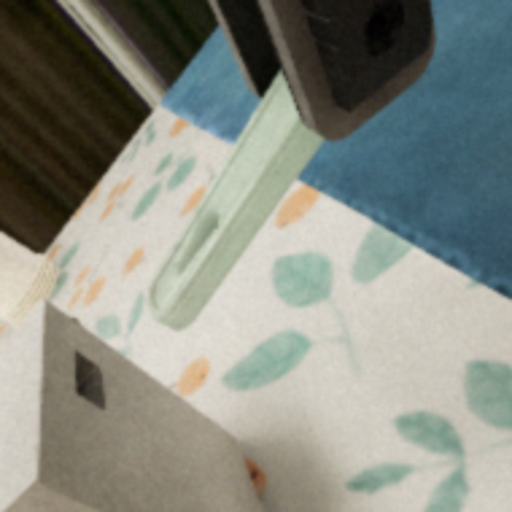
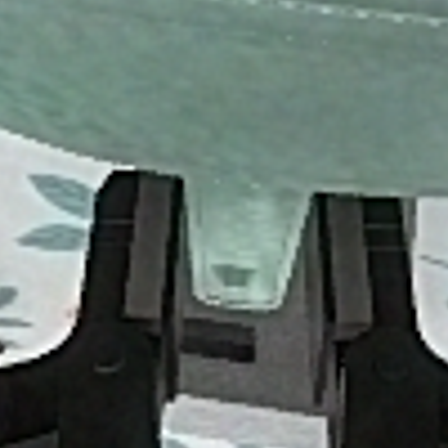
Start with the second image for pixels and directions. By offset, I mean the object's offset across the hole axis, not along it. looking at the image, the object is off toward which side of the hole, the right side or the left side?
the right side
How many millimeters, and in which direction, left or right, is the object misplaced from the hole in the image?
4.1 mm, right
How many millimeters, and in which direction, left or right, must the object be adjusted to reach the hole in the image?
4.1 mm, left
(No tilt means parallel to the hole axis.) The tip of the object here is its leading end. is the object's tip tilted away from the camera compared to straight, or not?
yes
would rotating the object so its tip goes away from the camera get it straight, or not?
no
